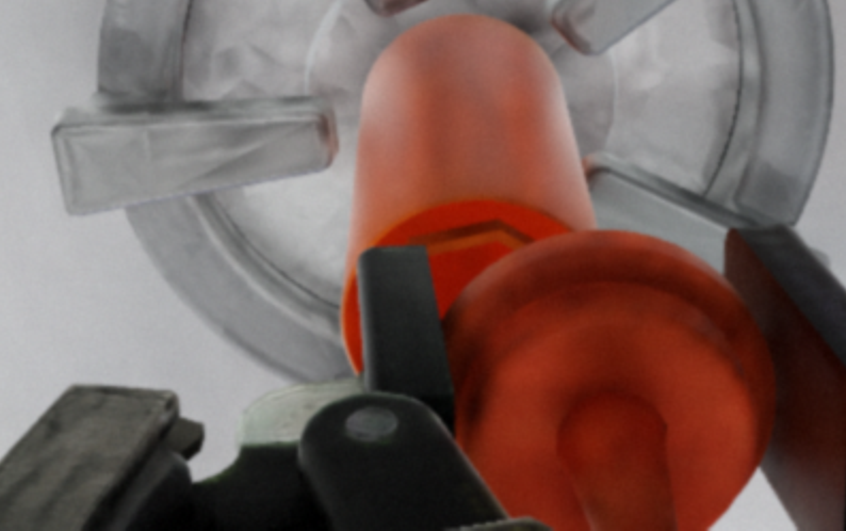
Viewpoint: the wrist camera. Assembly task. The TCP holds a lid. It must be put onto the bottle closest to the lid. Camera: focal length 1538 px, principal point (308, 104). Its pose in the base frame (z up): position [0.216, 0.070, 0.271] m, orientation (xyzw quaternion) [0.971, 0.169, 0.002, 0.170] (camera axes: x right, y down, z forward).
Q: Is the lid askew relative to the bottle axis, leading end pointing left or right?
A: Left
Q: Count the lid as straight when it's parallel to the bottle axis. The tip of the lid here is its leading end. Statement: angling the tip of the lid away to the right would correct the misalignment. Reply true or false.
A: true
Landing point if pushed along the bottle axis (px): (561, 255)
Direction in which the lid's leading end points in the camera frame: [0.00, -0.28, 0.96]
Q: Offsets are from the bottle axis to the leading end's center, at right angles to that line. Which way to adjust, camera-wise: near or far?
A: Far.
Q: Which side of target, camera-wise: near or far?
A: Near.
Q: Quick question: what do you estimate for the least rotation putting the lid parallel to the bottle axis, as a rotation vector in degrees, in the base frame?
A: [4, -2, 0]
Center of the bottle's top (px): (479, 337)
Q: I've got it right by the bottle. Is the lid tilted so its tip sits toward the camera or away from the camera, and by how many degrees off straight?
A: Tip away from the camera, 2°
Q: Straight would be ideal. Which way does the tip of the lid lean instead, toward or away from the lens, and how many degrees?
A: Away from the lens, 2°
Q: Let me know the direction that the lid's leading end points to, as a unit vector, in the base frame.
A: [-0.04, -0.07, -1.00]
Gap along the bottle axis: 31.7 mm
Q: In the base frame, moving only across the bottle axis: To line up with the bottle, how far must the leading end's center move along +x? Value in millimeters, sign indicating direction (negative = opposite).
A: -5.3
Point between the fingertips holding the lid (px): (570, 313)
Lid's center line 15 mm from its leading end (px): (621, 458)
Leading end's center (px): (592, 385)
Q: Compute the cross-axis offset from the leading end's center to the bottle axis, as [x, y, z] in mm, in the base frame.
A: [-5.3, -14.1, 0.0]
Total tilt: 4°
